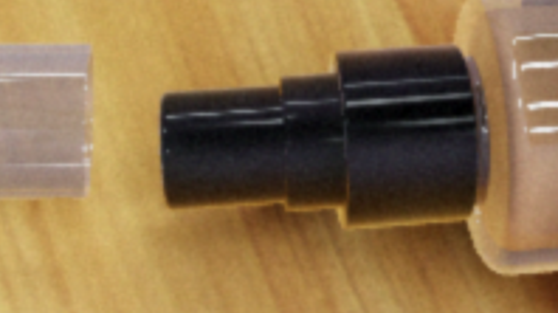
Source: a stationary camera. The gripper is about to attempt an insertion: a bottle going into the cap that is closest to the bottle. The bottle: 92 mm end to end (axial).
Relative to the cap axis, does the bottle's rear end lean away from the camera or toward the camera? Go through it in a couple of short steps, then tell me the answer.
If it were straight, the bottle would be seen about 90° from end-on
It's seen about 87° from end-on
Its rear end leans 90 - 87 = 3° toward the camera, so its leading end points away from the camera
Final answer: toward
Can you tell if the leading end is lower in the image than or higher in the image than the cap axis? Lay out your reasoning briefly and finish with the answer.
Leading end at (162, 151), cap at (89, 120)
Gap along the axis ≈ 9.1 mm
Pushed straight in, it lands at (86, 151)
Its miss has a component of 31.1 px down in the image
Scale that way ≈ 8.11 px/mm
Offset = 31.1 / 8.11 = 3.8 mm
Final answer: lower
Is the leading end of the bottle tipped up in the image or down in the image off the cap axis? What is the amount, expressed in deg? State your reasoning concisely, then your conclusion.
Leading end at (162, 151)
50 mm back along its center line: (553, 124)
If it were straight, that would be at (548, 148)
The difference has a component of 24.0 px up in the image
At about 7.69 px/mm, that's 24.0 / 7.69 = 3.1 mm
Its rear end leans asin(3.1 / 50) = 4° that way, so its leading end points down in the image
Final answer: 4° down
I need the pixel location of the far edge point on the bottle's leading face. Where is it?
(165, 150)
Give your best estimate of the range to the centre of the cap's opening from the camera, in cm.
15.5 cm
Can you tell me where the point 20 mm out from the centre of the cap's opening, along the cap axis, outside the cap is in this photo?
(248, 120)
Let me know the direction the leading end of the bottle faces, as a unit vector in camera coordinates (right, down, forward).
[-0.99, 0.05, -0.15]
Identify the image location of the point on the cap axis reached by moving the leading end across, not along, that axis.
(163, 120)
